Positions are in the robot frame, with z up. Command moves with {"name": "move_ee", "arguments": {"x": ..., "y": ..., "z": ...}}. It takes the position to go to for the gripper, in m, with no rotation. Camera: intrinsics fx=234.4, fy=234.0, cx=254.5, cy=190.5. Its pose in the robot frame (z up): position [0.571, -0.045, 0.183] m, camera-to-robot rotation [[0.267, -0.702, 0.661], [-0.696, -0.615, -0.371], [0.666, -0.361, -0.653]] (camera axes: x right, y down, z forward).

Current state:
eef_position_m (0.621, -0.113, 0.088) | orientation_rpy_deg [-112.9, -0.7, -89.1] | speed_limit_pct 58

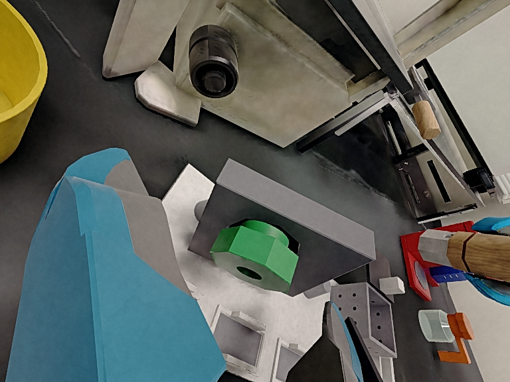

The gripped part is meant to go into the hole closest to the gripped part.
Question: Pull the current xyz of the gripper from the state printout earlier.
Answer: (0.621, -0.113, 0.088)

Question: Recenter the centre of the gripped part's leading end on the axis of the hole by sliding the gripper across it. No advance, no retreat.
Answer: {"name": "move_ee", "arguments": {"x": 0.621, "y": -0.124, "z": 0.073}}
